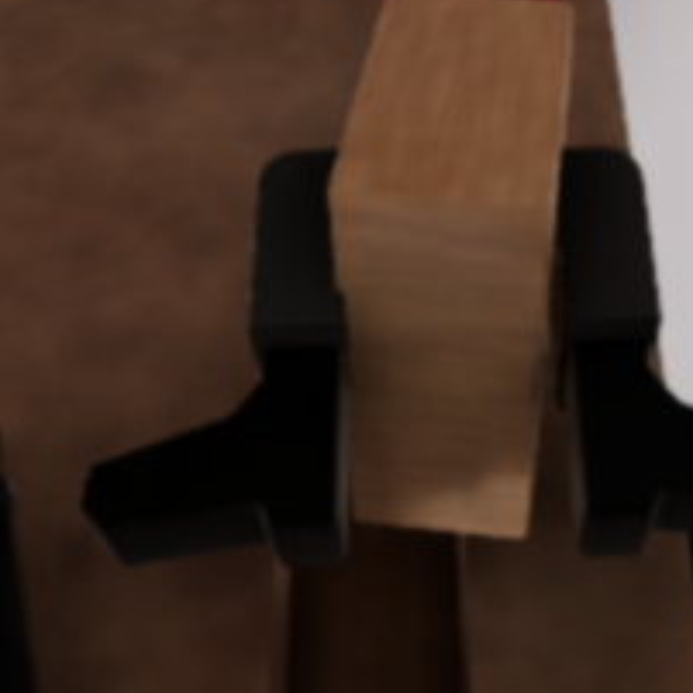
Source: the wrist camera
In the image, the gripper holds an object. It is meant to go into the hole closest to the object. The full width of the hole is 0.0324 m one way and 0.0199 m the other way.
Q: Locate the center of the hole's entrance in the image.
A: [370, 557]
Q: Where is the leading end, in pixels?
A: [459, 411]
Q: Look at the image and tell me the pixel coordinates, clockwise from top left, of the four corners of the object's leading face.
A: [402, 299], [550, 314], [526, 543], [352, 523]
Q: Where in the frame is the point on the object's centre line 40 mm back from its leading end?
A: [462, 120]
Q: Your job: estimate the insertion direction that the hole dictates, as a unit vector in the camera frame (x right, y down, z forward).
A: [-0.05, 0.62, 0.79]
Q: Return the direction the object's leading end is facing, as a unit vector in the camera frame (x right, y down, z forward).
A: [-0.02, 0.75, 0.66]
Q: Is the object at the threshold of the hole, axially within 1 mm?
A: No
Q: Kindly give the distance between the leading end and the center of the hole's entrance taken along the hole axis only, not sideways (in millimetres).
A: 9 mm
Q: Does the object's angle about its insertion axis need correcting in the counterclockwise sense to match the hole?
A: Yes.
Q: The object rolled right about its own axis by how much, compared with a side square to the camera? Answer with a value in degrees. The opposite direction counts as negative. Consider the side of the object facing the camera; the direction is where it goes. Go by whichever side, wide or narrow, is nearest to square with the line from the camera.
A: -7
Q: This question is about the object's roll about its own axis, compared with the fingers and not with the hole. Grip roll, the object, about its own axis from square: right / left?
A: Left
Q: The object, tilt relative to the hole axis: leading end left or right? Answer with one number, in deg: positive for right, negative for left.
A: 1
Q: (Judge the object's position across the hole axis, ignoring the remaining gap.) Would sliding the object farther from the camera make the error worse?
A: Yes
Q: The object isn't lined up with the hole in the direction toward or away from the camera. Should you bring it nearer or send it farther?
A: Nearer
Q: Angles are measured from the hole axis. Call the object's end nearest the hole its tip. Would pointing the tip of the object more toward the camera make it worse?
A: Yes
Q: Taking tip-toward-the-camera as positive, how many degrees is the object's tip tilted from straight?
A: 11 degrees
